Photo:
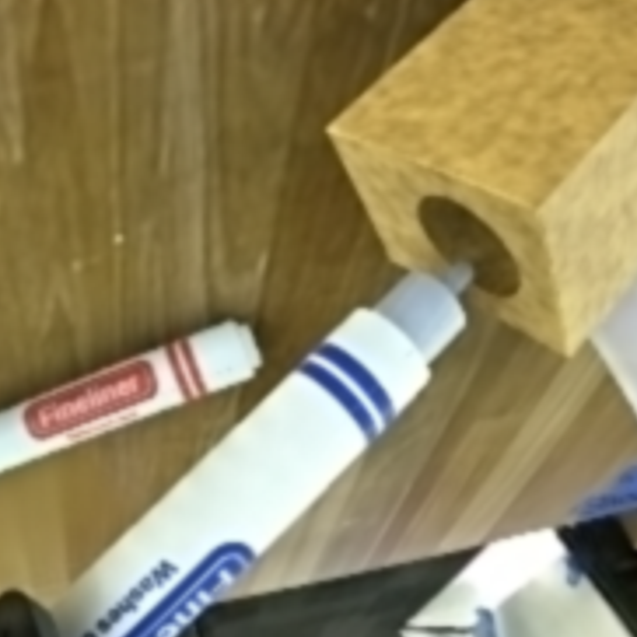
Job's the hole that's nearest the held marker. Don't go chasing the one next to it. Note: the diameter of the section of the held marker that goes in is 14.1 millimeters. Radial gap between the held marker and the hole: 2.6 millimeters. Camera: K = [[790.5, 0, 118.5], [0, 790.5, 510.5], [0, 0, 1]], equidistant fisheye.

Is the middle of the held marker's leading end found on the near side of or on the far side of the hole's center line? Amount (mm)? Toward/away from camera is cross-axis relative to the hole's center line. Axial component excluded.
0 mm
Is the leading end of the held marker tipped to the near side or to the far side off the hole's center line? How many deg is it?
Far side, 4°
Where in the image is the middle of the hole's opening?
(468, 246)
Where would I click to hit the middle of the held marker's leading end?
(469, 266)
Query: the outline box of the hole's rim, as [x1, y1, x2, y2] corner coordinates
[417, 195, 520, 296]
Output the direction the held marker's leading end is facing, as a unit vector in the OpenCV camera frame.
[0.71, -0.70, -0.04]
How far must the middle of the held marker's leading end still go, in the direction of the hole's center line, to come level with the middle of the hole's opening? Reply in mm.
2 mm
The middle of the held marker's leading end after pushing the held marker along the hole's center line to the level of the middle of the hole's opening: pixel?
(477, 256)
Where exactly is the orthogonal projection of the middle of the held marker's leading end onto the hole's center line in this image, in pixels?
(459, 256)
